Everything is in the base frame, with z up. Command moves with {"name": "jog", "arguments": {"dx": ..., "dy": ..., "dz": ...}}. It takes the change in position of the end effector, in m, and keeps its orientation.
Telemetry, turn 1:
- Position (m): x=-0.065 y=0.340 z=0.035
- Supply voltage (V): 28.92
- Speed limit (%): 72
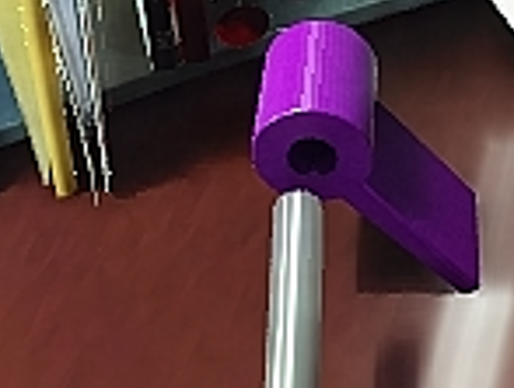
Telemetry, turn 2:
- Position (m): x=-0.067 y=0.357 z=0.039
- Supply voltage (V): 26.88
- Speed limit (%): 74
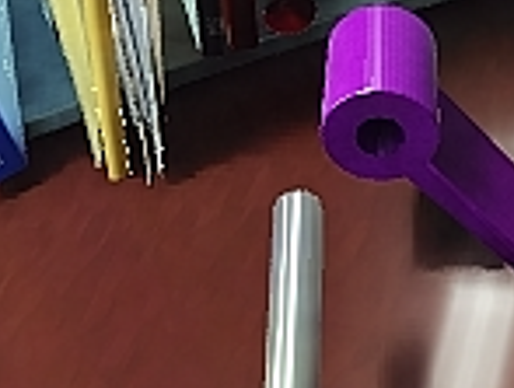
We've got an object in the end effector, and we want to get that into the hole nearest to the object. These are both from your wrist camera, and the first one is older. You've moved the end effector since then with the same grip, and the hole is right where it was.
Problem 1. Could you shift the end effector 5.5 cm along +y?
{"name": "jog", "arguments": {"dx": 0.000, "dy": 0.055, "dz": 0.000}}
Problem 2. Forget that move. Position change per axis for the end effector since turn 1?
x=-0.002 y=0.017 z=0.004
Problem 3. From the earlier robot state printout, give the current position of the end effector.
x=-0.067 y=0.357 z=0.039
